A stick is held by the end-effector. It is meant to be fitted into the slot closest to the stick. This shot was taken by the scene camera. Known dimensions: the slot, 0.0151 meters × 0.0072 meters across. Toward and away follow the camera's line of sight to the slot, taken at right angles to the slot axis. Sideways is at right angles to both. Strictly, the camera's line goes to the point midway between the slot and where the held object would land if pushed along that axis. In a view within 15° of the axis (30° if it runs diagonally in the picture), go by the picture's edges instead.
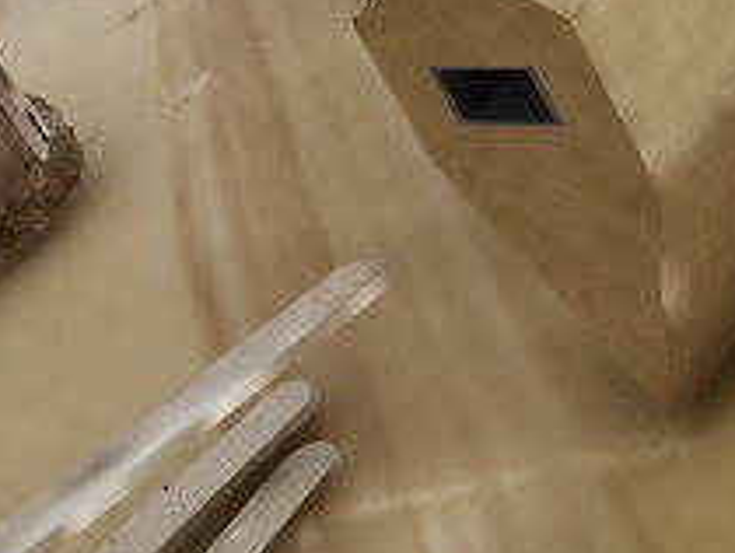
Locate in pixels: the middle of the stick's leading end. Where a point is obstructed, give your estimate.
[385, 260]

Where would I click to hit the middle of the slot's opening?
[494, 96]

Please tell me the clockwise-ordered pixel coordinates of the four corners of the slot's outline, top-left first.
[436, 70], [527, 70], [555, 122], [464, 120]

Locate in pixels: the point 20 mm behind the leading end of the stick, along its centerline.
[244, 369]

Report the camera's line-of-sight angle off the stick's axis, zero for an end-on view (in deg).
65

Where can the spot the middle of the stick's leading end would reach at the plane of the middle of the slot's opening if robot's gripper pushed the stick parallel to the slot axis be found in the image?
[479, 160]

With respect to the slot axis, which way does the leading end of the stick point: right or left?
right

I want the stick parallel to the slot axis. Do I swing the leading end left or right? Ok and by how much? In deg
8° left

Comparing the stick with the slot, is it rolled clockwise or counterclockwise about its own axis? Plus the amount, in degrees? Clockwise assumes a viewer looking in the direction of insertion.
6° counterclockwise

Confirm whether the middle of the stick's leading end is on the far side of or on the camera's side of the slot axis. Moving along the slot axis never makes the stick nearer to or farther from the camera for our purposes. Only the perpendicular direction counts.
far side

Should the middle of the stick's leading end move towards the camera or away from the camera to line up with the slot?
towards
